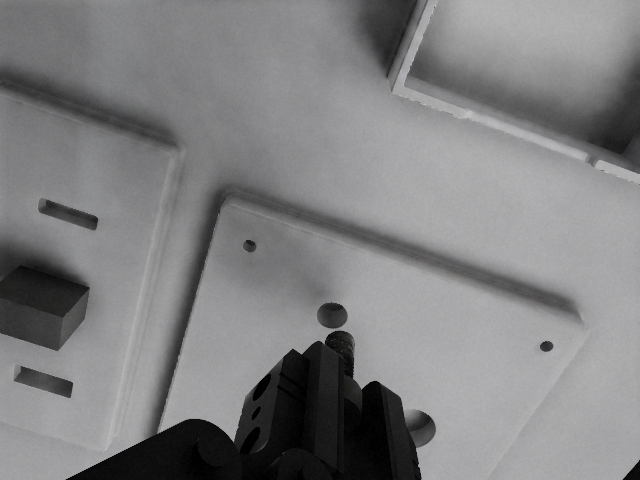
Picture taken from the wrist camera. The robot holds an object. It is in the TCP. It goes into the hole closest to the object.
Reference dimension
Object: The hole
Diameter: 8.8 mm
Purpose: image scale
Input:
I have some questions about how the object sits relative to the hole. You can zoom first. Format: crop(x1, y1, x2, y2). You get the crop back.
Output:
crop(300, 280, 400, 380)
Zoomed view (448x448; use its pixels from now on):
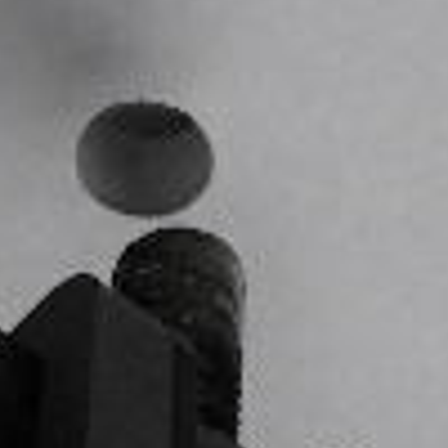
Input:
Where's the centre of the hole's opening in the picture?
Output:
(143, 160)
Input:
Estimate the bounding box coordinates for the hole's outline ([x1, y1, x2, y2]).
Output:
[75, 103, 211, 217]
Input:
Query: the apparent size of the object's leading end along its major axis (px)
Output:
134
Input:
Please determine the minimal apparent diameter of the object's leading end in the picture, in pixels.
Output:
108
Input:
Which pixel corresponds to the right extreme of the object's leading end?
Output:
(245, 285)
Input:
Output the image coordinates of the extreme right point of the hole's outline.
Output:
(211, 167)
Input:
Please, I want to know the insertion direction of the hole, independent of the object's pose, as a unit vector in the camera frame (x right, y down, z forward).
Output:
[0.08, -0.44, 0.90]
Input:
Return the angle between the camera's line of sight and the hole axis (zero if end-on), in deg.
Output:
34
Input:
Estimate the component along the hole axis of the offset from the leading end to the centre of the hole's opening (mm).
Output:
10.2
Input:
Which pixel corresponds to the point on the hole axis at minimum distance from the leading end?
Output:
(133, 254)
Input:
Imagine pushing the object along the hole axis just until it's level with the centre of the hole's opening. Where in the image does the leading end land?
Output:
(185, 183)
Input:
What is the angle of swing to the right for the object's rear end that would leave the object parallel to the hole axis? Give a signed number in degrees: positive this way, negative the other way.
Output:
0
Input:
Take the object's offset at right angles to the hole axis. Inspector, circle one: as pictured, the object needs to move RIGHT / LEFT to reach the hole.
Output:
Left
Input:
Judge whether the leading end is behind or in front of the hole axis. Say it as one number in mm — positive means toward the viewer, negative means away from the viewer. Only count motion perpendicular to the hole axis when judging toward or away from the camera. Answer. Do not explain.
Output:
-1.5
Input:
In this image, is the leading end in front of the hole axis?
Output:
no
